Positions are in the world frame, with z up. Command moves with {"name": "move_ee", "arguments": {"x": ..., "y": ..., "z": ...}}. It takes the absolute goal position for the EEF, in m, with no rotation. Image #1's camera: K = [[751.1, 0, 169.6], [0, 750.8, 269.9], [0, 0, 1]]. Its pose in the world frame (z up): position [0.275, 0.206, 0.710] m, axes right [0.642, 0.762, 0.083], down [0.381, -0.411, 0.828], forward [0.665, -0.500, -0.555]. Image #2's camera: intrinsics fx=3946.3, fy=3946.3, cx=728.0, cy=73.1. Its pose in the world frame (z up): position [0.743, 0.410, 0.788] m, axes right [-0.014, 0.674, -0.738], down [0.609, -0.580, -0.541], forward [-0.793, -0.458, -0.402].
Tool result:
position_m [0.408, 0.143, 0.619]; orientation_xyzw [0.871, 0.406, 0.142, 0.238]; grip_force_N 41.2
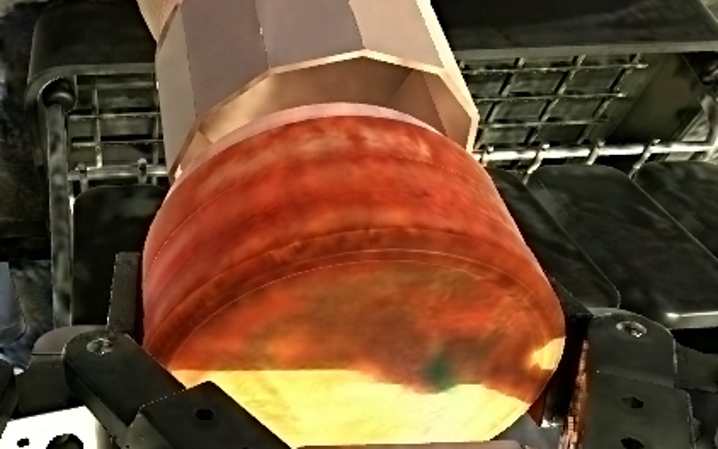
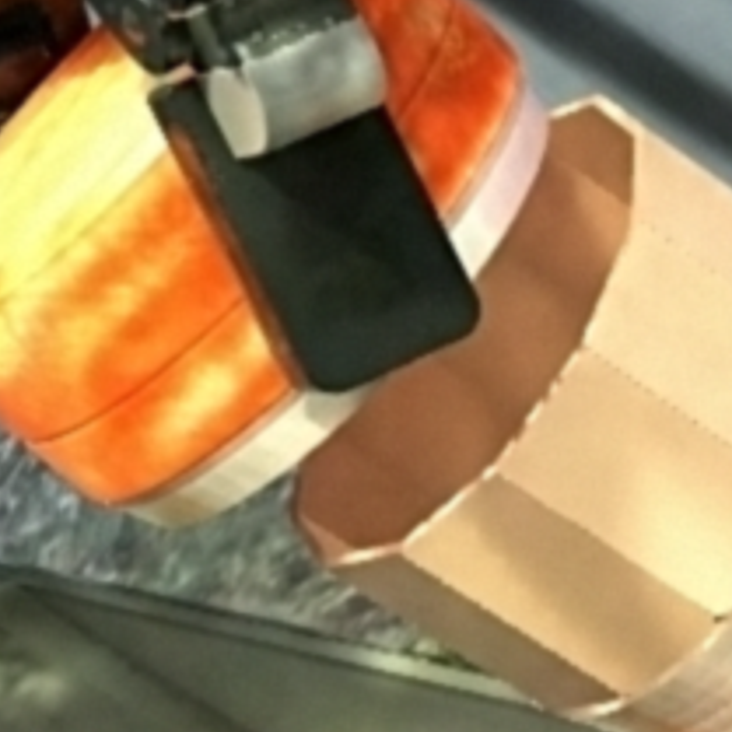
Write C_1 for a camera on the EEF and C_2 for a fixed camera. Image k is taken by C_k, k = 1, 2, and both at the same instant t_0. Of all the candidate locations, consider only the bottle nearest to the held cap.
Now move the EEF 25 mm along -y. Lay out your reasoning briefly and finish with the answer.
Now at [0.408, 0.143, 0.619]
Move by [0.000, -0.025, 0.000]
x: 0.408 + 0.000 = 0.408
y: 0.143 - 0.025 = 0.118
z: 0.619 + 0.000 = 0.619
=> {"name": "move_ee", "arguments": {"x": 0.408, "y": 0.118, "z": 0.619}}
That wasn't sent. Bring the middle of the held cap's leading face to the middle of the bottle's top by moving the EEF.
{"name": "move_ee", "arguments": {"x": 0.406, "y": 0.149, "z": 0.606}}
